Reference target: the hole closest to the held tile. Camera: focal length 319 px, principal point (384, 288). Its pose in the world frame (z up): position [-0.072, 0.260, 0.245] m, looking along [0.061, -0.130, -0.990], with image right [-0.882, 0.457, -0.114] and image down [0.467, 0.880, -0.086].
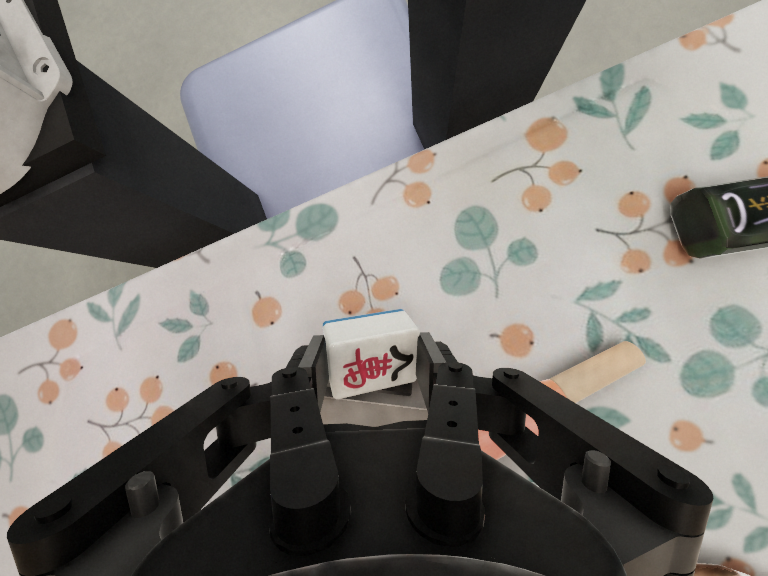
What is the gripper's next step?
Twist the held tile 25.9° clockwise, as seen from its rear end. Shift the held tile 2.7 mm to the far side. Then slide it straight in.
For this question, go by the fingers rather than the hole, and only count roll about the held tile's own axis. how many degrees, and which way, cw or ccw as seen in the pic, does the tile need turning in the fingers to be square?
14.8° cw
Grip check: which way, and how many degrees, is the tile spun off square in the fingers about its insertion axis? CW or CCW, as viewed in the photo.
CCW 14.8°
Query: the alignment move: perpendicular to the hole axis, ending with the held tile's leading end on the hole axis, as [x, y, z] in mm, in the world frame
[0.0, -1.5, -2.2]
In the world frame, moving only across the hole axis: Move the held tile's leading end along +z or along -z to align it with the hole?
-z
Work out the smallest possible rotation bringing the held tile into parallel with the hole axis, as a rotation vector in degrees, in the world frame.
[0, -1, -1]
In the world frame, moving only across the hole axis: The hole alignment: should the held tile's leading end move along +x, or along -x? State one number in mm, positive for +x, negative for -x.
0.0
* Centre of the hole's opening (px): (370, 375)
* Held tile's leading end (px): (371, 377)
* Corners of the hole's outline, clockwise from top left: (335, 358), (413, 366), (411, 396), (323, 386)
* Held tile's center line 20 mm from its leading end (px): (370, 345)
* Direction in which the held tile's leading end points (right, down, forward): [0.00, 0.90, 0.43]
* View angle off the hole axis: 49.6°
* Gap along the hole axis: 1.3 mm
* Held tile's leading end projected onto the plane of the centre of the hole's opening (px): (371, 379)
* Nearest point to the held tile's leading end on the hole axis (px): (370, 374)
